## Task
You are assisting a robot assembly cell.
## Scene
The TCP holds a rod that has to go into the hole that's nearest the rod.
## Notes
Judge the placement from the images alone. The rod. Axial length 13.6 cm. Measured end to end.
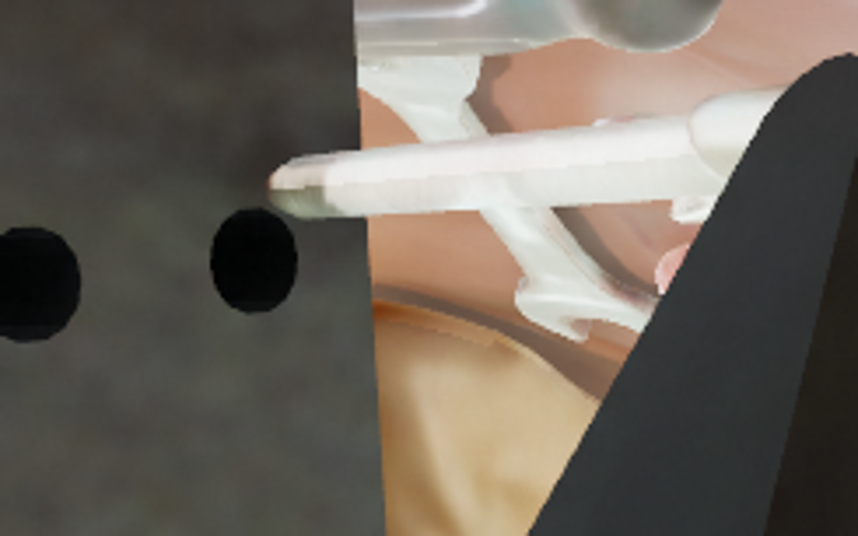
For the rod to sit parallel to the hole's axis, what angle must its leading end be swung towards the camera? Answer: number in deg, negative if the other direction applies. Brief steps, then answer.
If it were straight, the rod would be seen about 39° from end-on
It's seen about 26° from end-on
Its tail end leans 39 - 26 = 13° nearer to the camera, so its leading end points further from the camera
Final answer: 13
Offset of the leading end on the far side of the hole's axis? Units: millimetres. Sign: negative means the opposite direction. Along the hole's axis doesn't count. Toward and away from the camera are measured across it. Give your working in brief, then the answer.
Leading end at x=281, y=189, hole at x=254, y=260
Gap along the axis ≈ 1.0 mm
Pushed straight in, it lands at x=273, y=190
Its miss has a component of 20.5 px further from the camera
Scale that way ≈ 10.77 px/mm
Offset = 20.5 / 10.77 = 1.9 mm
Final answer: 1.9
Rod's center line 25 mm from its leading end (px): x=451, y=175
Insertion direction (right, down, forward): [-0.75, 0.07, 0.66]
